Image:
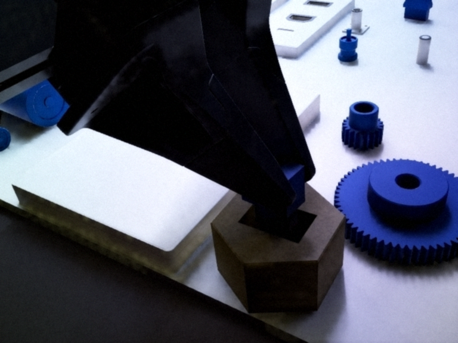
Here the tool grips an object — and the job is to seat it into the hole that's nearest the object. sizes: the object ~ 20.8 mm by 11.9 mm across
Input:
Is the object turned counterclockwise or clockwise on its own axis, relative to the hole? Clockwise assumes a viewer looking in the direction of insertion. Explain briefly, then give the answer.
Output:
Across its leading end, its midline runs from (257, 213) to (292, 228)
Matched to the hole, that would run from (256, 215) to (293, 226)
So it's rolled about 8° clockwise
Final answer: clockwise
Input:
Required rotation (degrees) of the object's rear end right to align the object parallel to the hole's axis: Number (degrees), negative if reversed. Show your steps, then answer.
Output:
Leading end at (274, 220)
10 mm back along its center line: (273, 200)
If it were straight, that would be at (273, 201)
The difference has a component of 0.5 px left
At about 2.68 px/mm, that's 0.5 / 2.68 = 0.2 mm
Its rear end leans asin(0.2 / 10) = 1° that way, so its leading end points right
Final answer: +1
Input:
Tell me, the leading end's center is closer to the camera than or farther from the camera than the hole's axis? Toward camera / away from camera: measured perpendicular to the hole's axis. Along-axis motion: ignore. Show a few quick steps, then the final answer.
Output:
Leading end at (274, 220), hole at (277, 218)
Gap along the axis ≈ 0.7 mm
Pushed straight in, it lands at (274, 222)
Its miss has a component of 3.3 px closer to the camera
Scale that way ≈ 1.75 px/mm
Offset = 3.3 / 1.75 = 1.9 mm
Final answer: closer
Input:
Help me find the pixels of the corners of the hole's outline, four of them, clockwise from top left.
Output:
(258, 196), (317, 215), (298, 243), (237, 222)
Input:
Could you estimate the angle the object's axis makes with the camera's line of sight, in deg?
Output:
50 degrees
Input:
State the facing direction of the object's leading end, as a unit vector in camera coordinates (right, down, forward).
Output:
[0.11, 0.82, 0.56]
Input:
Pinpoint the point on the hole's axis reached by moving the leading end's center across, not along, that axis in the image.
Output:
(277, 217)
